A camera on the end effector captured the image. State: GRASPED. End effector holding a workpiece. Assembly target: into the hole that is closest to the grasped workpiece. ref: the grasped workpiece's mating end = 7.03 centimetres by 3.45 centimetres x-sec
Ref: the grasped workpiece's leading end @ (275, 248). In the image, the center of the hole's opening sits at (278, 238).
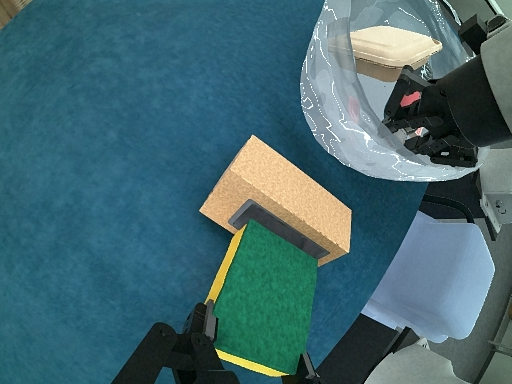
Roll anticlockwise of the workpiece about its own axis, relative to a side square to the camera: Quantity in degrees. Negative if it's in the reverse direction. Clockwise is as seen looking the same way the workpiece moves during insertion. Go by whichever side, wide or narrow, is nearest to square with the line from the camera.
-26

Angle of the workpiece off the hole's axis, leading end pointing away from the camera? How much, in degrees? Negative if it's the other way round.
5

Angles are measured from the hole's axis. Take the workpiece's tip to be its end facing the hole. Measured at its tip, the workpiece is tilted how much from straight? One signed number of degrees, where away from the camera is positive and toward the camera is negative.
+5°

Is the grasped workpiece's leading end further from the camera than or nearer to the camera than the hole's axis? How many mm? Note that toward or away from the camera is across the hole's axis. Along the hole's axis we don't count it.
Further, 11.6 mm

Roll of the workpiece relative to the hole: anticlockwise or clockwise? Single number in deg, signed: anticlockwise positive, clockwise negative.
1
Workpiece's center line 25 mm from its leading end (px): (268, 272)
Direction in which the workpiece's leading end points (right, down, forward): [0.26, -0.59, 0.76]
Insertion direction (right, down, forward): [0.30, -0.65, 0.70]
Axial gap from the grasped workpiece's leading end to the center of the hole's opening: 2.7 mm
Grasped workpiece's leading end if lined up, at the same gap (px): (277, 240)
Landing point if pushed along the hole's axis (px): (276, 245)
